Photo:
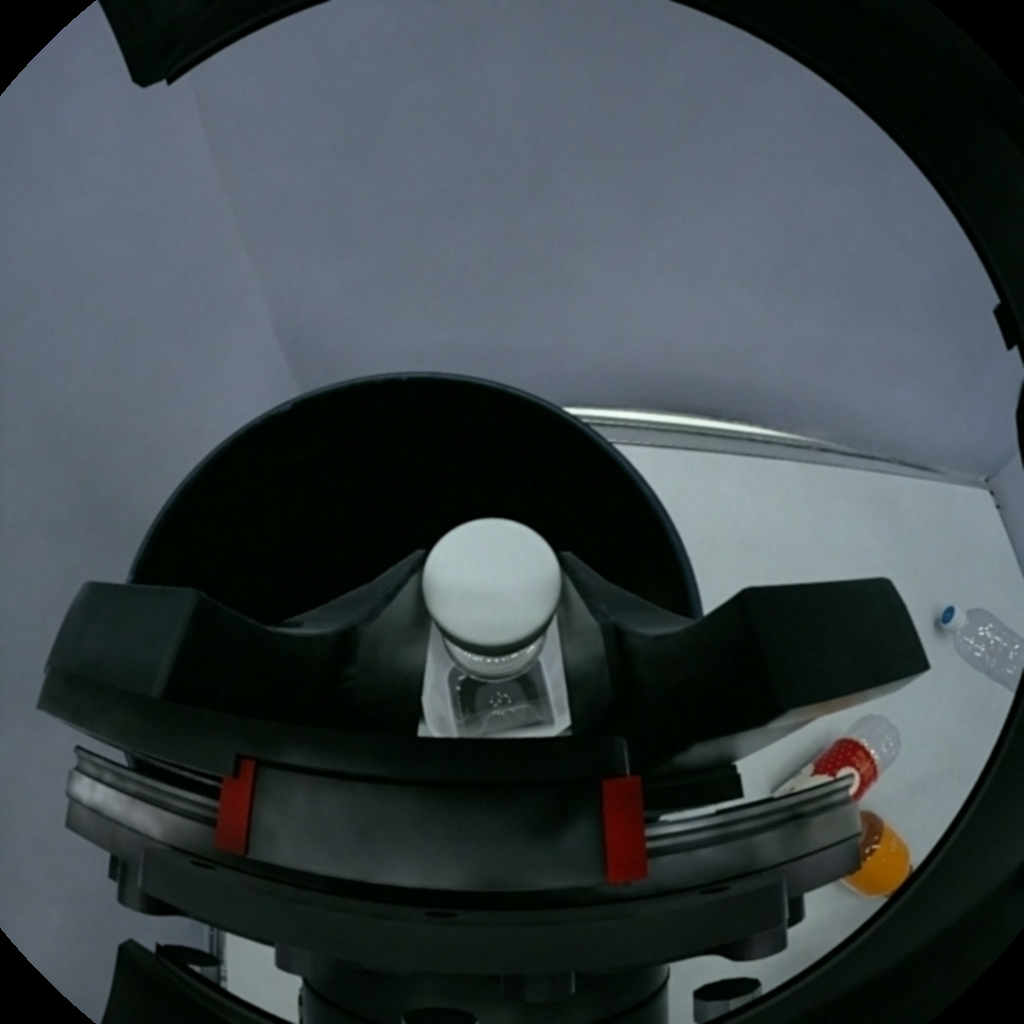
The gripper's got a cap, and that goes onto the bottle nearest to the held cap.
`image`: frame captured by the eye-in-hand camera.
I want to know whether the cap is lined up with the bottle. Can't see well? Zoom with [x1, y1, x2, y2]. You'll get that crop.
[370, 490, 590, 710]
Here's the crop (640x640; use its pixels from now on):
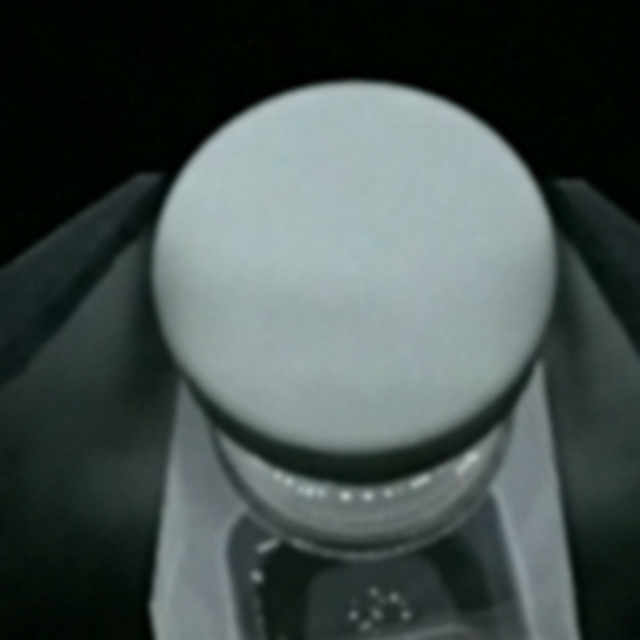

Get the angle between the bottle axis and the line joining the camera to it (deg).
19

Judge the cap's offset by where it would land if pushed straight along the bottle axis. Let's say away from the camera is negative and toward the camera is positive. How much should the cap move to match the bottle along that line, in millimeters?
-1.6 mm

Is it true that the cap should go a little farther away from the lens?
Yes

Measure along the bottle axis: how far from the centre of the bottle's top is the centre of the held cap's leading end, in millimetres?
23.6 mm

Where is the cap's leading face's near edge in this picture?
(373, 485)

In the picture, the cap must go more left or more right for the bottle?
More left

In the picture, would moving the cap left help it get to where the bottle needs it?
Yes

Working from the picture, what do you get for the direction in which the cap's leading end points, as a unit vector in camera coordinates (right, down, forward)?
[-0.01, 0.53, 0.85]

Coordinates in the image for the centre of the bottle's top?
(354, 362)

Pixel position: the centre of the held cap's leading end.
(356, 301)

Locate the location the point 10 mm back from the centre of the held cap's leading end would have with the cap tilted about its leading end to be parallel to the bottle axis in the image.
(353, 263)

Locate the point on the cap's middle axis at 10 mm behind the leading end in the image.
(354, 263)

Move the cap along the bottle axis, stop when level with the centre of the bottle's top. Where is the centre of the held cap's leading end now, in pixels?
(362, 373)
